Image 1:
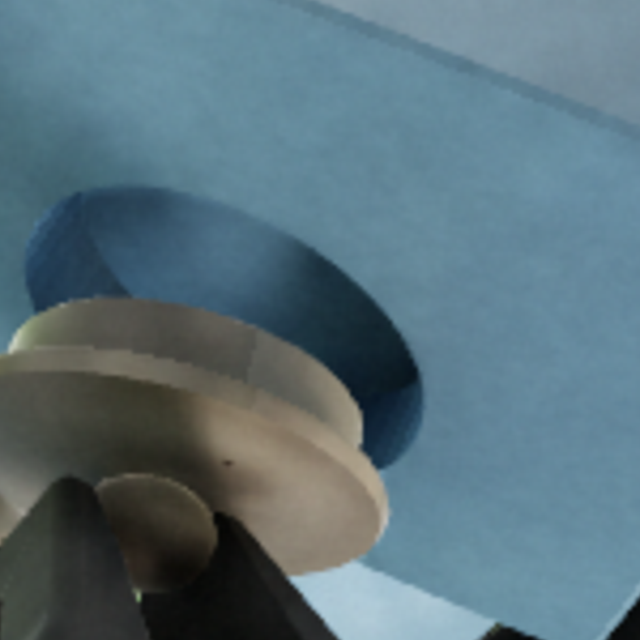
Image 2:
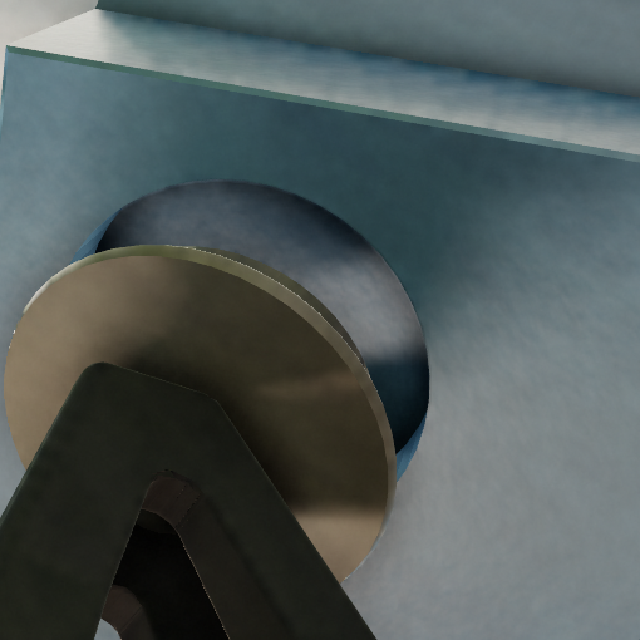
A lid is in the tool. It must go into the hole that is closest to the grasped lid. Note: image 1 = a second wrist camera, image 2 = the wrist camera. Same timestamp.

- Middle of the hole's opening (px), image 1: (216, 346)
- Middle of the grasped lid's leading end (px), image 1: (186, 392)
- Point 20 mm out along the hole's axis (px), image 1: (129, 497)
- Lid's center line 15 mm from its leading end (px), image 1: (147, 525)
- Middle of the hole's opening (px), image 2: (231, 368)
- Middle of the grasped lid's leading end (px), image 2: (221, 389)
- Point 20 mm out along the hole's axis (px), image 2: (185, 437)
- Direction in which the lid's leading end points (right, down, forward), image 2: [0.42, -0.39, 0.82]
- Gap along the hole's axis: 6.9 mm
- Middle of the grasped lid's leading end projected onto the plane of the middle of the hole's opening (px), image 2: (235, 367)
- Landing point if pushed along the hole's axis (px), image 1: (215, 342)
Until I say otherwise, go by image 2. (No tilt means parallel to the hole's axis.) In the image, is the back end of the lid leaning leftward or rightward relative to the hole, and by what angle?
Leftward, 7°
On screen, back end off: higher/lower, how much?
Lower, 11°
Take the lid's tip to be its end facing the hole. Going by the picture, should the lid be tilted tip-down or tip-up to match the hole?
tip-down
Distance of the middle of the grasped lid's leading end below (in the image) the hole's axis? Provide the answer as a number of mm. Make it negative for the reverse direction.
-0.2
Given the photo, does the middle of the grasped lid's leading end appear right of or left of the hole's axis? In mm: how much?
0.5 mm right
